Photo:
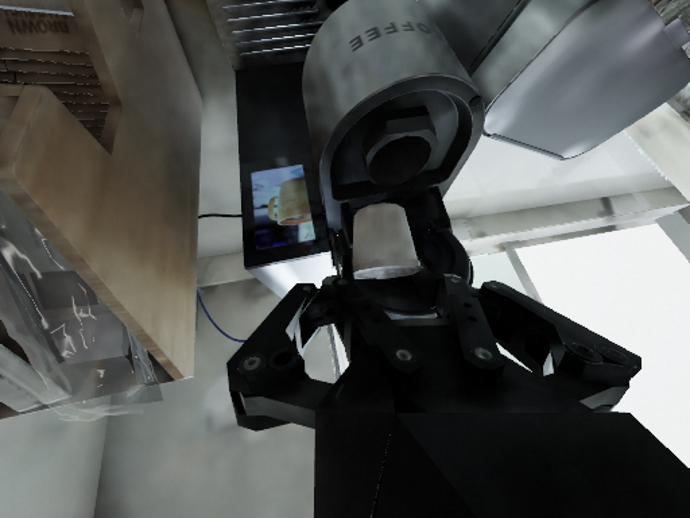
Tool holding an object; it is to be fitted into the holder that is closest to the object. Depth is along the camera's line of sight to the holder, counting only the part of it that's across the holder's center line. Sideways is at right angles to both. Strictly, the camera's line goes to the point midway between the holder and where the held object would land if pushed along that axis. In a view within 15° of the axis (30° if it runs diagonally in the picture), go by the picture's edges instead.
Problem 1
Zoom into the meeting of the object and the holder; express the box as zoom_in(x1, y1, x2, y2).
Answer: zoom_in(280, 40, 540, 300)
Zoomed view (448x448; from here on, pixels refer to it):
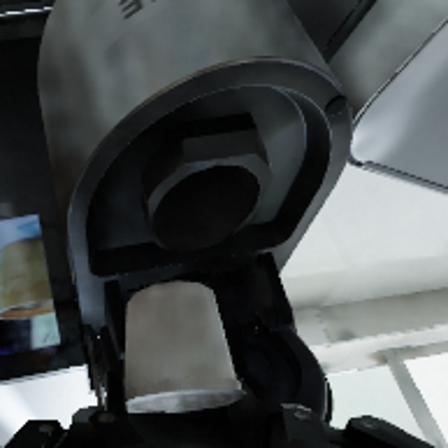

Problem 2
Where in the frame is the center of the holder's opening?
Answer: (205, 210)

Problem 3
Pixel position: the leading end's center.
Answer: (170, 300)

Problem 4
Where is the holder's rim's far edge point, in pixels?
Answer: (212, 241)

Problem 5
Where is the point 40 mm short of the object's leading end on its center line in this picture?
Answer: (180, 392)

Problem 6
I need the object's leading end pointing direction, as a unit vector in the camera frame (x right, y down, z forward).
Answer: [-0.07, -0.97, 0.23]

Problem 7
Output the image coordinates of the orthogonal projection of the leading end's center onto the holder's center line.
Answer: (228, 271)

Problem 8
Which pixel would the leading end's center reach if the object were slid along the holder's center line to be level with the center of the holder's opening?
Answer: (151, 240)

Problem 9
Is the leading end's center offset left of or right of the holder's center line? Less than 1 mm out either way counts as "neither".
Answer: left

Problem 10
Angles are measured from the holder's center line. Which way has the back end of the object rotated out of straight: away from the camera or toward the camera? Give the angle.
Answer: Away from the camera, 5°

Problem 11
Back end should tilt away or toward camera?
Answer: toward

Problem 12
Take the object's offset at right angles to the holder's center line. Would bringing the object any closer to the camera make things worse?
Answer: No

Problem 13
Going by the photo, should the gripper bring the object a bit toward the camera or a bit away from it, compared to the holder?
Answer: A bit toward the camera, 4 mm.

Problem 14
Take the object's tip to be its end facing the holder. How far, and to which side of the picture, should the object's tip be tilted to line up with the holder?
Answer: 11° to the left

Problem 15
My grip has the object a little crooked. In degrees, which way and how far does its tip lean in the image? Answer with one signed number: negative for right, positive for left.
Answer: -11°

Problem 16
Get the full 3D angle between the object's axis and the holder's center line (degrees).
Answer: 12 degrees
